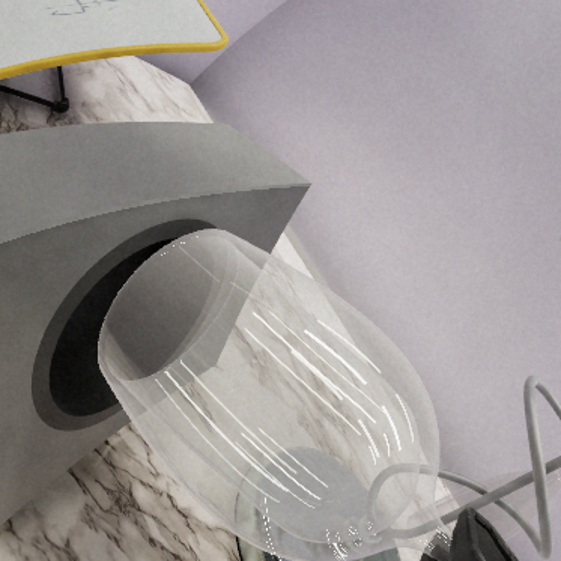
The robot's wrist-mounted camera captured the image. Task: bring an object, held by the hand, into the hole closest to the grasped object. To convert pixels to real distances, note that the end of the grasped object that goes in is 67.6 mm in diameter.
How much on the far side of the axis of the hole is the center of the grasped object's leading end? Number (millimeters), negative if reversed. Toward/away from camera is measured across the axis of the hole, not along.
-4
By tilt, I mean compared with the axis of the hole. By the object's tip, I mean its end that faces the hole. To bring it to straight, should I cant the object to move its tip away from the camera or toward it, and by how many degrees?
Tip toward the camera, 3.5°
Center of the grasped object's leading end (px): (173, 310)
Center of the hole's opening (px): (136, 331)
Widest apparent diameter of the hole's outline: 219 px
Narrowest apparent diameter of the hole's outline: 104 px
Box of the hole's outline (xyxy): [49, 237, 214, 415]
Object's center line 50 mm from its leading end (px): (286, 414)
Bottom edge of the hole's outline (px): (71, 415)
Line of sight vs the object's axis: 59.1 degrees
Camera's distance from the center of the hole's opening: 14.8 cm
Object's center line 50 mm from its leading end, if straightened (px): (288, 415)
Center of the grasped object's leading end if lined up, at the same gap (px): (149, 344)
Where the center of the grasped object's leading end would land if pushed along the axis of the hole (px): (160, 297)
